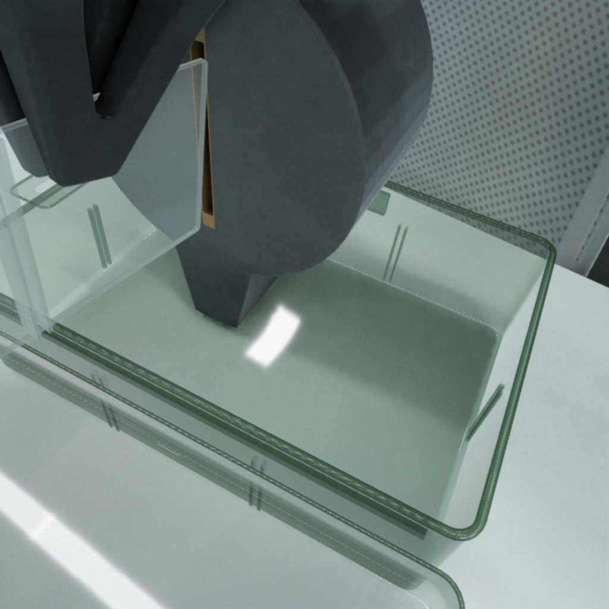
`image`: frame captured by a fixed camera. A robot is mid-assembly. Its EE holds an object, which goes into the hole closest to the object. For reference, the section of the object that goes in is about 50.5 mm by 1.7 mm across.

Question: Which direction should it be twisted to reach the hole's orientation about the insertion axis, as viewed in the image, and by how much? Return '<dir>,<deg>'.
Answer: counterclockwise,4
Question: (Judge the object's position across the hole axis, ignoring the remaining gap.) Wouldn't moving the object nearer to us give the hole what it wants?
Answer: No
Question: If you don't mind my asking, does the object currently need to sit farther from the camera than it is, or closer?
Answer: farther
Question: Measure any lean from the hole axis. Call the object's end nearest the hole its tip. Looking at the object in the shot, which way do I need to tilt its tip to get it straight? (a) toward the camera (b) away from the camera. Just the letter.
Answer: b
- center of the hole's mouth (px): [203, 138]
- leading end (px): [201, 154]
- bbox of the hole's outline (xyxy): [190, 39, 213, 216]
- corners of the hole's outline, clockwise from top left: [190, 39], [203, 43], [213, 216], [202, 211]
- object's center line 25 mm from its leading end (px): [128, 192]
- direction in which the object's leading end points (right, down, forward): [0.56, -0.53, 0.64]
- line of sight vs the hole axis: 46 degrees
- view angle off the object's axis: 50 degrees
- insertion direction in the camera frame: [0.45, -0.64, 0.63]
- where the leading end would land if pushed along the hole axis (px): [220, 139]
